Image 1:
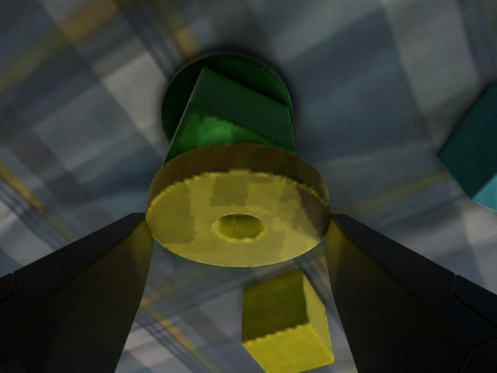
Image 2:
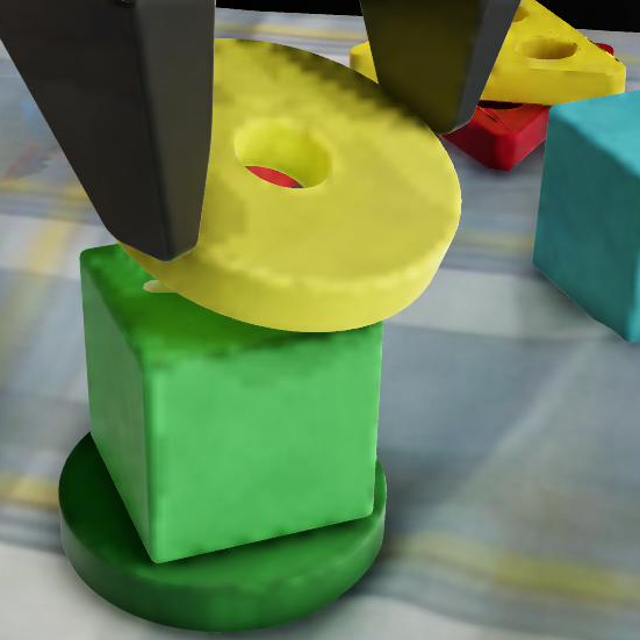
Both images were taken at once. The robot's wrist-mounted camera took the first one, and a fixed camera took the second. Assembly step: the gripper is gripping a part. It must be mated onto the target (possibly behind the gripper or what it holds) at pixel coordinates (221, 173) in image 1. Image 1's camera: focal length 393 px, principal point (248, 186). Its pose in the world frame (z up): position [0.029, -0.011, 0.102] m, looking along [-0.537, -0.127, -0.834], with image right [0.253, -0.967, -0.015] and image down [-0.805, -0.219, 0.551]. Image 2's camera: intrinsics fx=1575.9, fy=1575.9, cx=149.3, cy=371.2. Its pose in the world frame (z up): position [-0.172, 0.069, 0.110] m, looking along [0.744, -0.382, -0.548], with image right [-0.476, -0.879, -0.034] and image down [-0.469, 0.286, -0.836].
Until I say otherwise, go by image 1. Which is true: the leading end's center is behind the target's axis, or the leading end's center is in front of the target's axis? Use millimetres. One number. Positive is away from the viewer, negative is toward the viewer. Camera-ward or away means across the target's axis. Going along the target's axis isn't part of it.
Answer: 2
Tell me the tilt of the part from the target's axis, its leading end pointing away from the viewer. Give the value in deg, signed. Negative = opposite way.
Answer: -20.0
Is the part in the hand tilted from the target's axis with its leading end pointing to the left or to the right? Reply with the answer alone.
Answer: left
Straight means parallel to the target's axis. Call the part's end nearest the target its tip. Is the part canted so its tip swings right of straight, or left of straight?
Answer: Left
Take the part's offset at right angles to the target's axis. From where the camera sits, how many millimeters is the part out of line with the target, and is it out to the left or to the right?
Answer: 5 mm, to the right
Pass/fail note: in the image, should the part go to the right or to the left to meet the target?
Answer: To the left
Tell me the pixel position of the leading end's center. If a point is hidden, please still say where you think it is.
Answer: (239, 201)
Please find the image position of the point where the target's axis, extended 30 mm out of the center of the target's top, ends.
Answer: (210, 249)
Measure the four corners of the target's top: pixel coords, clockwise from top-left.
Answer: (189, 101), (298, 150), (247, 231), (150, 194)
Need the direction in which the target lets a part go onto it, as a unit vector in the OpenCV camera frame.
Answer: [0.02, -0.55, 0.83]
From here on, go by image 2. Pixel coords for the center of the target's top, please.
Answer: (224, 281)
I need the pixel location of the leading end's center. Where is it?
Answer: (266, 201)
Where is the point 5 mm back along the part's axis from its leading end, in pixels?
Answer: (277, 170)
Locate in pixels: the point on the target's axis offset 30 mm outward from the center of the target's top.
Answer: (222, 51)
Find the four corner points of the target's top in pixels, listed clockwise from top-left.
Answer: (75, 246), (294, 207), (388, 318), (143, 367)
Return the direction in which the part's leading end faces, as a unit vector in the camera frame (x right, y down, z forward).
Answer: [-0.22, 0.66, 0.72]
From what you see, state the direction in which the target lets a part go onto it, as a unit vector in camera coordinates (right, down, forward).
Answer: [0.03, 0.84, 0.55]
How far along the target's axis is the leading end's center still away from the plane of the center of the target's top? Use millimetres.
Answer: 10 mm
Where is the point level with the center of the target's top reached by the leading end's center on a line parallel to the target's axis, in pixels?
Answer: (265, 272)
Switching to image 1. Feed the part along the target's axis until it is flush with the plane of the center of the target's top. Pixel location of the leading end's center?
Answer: (240, 179)
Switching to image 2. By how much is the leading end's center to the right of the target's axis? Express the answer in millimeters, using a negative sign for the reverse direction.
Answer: 5
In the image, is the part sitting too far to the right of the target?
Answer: Yes
